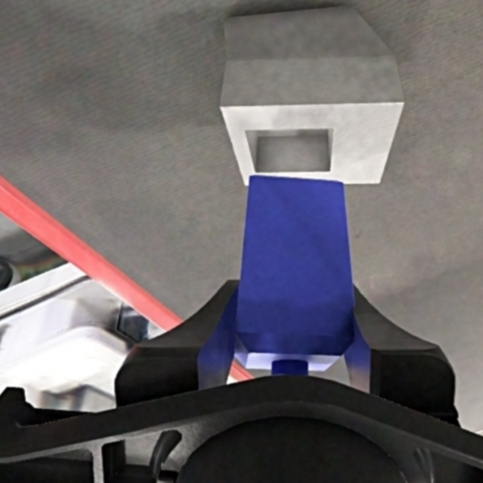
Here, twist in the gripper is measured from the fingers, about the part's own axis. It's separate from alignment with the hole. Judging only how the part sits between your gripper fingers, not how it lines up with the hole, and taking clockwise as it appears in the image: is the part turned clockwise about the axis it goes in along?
Yes
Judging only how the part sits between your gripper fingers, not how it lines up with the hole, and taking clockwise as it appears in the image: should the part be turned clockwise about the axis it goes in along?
No
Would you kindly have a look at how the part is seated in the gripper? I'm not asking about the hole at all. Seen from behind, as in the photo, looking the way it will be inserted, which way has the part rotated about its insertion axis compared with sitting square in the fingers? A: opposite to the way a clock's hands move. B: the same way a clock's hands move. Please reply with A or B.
B
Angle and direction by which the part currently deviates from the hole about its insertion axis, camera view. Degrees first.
10° clockwise
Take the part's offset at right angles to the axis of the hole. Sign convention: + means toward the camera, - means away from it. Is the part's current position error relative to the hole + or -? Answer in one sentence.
The error is +.
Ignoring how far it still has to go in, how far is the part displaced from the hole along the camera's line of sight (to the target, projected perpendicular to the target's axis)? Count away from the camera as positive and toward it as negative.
-4.8 mm
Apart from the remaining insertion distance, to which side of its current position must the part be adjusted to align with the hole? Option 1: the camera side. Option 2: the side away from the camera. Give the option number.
2
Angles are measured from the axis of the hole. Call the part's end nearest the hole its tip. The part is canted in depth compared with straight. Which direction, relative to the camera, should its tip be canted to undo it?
Toward the camera
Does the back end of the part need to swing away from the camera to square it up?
Yes
